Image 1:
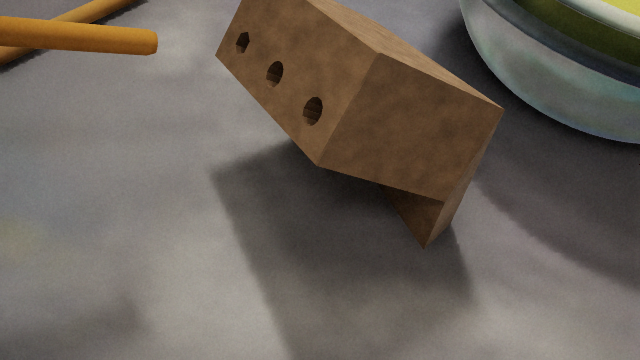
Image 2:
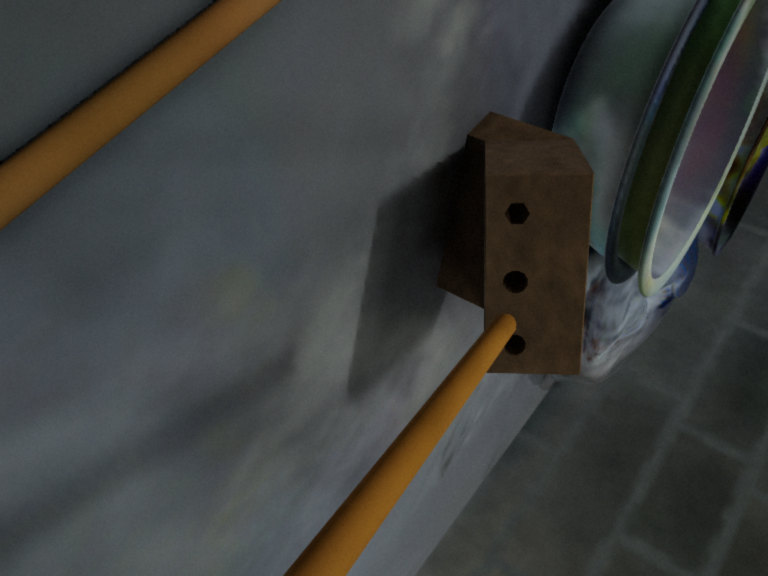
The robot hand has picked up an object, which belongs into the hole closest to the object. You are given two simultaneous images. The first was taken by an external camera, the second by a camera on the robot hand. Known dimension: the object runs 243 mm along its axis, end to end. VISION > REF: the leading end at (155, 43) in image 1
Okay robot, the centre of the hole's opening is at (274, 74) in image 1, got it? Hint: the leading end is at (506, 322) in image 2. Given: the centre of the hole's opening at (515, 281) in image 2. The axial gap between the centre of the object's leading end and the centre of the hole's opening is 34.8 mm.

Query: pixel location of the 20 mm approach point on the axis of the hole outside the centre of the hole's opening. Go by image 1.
(214, 51)
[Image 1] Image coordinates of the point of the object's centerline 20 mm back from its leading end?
(72, 36)
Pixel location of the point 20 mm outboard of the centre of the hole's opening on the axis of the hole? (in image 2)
(518, 308)
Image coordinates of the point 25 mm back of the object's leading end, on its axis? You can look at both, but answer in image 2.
(479, 358)
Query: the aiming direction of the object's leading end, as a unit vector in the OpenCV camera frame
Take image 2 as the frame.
[0.42, -0.31, 0.85]
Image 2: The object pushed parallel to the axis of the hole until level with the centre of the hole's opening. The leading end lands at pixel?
(503, 274)
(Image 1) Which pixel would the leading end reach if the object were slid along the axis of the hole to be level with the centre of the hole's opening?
(264, 82)
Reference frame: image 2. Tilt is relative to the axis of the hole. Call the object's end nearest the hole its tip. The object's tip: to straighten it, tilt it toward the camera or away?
Toward, by 6°.
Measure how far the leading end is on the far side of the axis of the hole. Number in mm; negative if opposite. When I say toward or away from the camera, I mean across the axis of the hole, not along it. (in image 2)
-3.0
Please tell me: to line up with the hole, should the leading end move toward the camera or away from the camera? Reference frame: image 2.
Away
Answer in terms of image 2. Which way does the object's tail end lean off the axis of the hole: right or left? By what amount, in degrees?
Left, 16°
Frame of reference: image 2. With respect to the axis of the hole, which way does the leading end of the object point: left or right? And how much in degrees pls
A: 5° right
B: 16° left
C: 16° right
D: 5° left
C
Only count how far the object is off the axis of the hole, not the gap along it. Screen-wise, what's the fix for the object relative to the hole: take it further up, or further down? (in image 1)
Take it further up on the screen.
